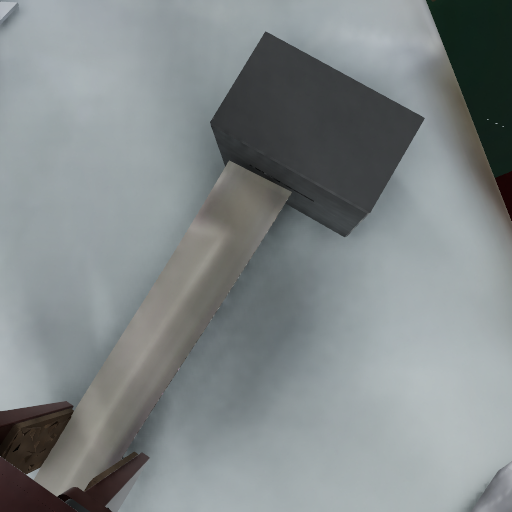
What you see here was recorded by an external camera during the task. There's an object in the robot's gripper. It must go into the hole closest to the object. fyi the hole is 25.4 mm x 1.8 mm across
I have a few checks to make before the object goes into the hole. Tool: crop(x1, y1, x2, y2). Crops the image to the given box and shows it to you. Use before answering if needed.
crop(60, 140, 330, 410)
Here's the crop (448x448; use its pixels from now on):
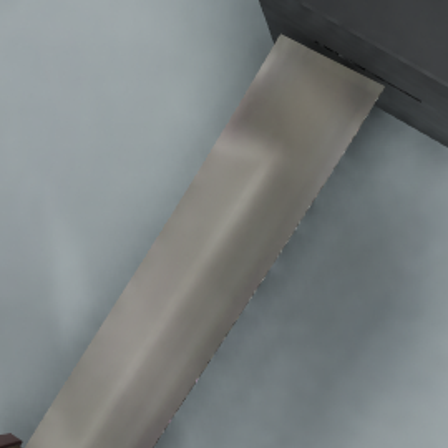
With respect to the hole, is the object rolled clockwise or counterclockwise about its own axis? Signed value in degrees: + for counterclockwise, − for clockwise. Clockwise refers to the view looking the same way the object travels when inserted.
4
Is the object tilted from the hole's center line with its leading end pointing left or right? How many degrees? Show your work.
Leading end at x=333, y=58
50 mm back along its center line: x=210, y=262
If it were straight, that would be at x=210, y=264
The difference has a component of 1.3 px left
At about 4.84 px/mm, that's 1.3 / 4.84 = 0.3 mm
Its rear end leans asin(0.3 / 50) = 0° that way
So: 0°
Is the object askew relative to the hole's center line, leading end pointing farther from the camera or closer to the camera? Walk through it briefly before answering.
If it were straight, the object would be seen about 79° from end-on
It's seen about 81° from end-on
Its rear end leans 81 - 79 = 2° farther from the camera, so its leading end points closer to the camera
So: closer
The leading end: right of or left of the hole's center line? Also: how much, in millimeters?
left, 7.4 mm
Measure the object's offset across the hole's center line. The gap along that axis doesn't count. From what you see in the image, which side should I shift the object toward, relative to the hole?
The right
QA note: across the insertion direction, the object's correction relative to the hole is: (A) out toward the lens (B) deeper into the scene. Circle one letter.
A
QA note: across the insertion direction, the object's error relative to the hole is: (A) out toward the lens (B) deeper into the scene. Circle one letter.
B
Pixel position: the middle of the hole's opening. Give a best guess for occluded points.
x=367, y=71
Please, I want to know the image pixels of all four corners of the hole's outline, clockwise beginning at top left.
x=313, y=39, x=421, y=101, x=421, y=102, x=314, y=42
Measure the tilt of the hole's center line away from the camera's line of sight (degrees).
78°
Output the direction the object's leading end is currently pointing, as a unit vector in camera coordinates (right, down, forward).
[0.51, -0.86, 0.03]
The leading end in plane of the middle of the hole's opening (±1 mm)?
yes
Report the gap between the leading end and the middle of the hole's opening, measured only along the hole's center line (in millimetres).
0.3 mm
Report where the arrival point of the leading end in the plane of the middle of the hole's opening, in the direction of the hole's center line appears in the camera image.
x=334, y=56
